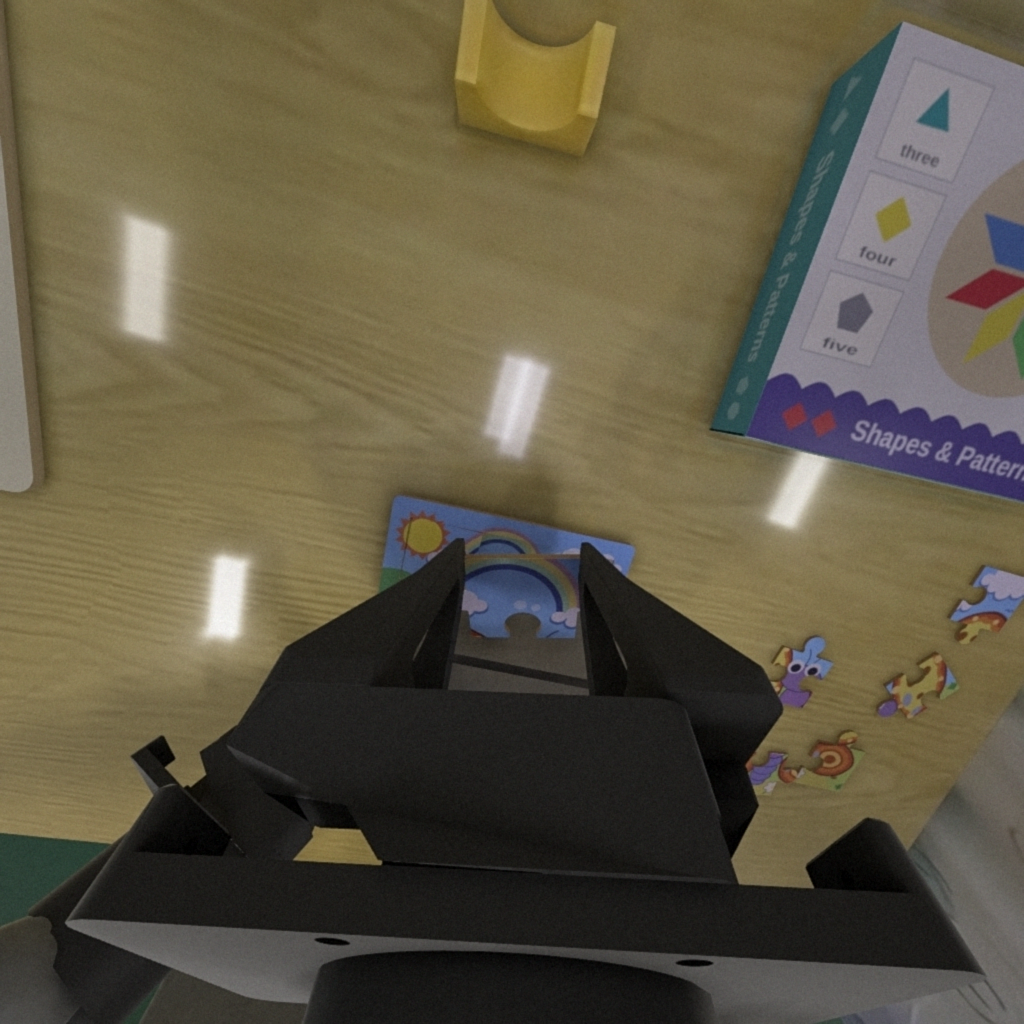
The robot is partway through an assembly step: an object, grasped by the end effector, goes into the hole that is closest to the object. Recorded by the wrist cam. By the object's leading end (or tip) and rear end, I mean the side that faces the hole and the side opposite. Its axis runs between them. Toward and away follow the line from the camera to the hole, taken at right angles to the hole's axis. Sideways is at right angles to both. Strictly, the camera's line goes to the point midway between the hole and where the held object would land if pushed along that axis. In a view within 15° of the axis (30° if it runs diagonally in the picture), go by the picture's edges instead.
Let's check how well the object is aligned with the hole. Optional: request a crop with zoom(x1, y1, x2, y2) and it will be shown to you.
zoom(330, 460, 610, 740)
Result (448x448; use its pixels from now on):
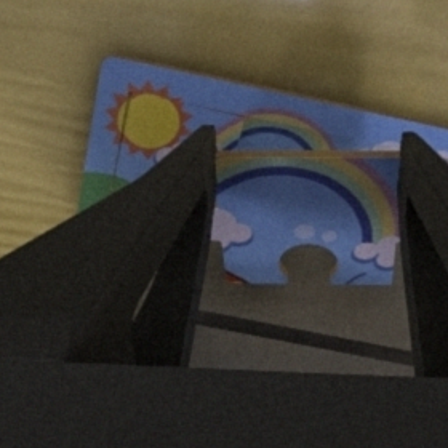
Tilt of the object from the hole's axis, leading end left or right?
right
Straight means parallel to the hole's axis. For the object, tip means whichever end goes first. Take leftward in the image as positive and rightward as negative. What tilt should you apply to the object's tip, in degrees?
15°
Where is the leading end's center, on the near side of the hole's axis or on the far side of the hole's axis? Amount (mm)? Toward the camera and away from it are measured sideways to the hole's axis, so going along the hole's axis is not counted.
6.3 mm to the far side
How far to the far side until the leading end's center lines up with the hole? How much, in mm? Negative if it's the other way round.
-6.3
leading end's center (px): (308, 280)
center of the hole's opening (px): (295, 336)
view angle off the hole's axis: 38 degrees
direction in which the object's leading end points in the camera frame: [0.03, 0.84, 0.55]
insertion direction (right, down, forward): [-0.26, 0.80, 0.54]
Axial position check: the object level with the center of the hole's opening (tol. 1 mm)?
no
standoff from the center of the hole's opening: 14.0 mm
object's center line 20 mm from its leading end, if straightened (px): (331, 228)
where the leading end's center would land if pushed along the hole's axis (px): (294, 313)
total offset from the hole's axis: 6.8 mm
